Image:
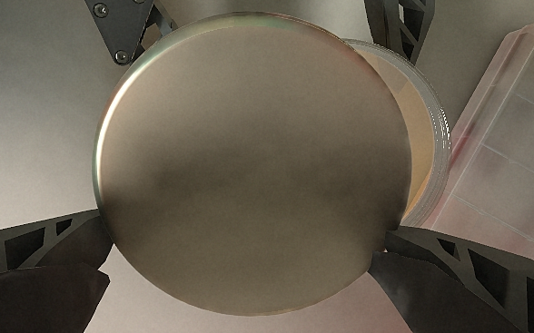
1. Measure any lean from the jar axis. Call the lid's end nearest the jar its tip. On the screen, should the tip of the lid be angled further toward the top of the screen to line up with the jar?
No
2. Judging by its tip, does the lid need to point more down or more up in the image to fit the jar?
down
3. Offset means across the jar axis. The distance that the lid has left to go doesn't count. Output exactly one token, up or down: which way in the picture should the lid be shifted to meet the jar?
up
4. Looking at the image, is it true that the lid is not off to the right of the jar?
Yes
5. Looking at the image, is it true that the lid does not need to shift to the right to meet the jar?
No
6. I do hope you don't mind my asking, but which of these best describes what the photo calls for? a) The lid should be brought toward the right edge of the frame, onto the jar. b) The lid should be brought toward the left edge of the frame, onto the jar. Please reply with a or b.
a
